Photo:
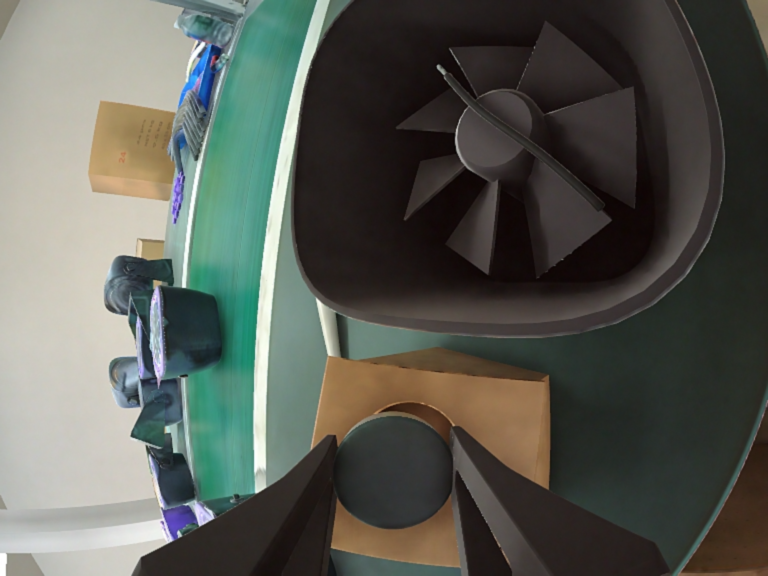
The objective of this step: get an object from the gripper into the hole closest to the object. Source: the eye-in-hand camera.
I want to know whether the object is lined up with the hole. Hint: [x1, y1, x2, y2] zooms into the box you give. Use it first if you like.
[280, 260, 550, 530]
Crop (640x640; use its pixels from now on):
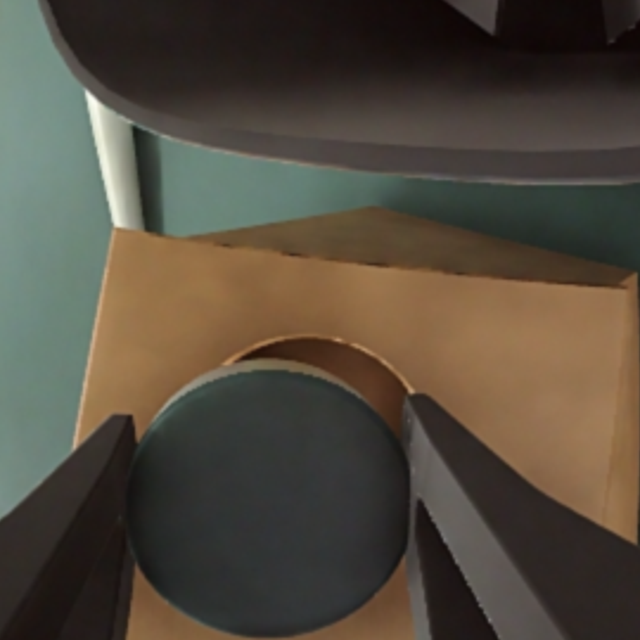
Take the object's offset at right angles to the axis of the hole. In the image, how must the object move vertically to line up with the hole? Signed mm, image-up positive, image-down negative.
+2.9 mm
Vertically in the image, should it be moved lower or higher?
Higher
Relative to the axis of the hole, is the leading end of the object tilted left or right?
left
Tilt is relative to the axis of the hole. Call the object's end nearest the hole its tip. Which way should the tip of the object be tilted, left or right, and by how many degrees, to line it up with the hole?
Right, 5 degrees
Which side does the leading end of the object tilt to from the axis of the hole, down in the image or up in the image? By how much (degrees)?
up, 7°
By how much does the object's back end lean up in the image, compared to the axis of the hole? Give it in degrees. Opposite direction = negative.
-7
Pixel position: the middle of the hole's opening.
x=304, y=459
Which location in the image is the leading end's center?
x=267, y=484
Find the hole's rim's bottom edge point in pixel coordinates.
x=304, y=581
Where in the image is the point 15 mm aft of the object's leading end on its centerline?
x=269, y=512
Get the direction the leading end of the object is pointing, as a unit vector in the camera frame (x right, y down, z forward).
[0.01, 0.25, 0.97]
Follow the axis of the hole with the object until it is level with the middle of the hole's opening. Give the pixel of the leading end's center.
x=270, y=477
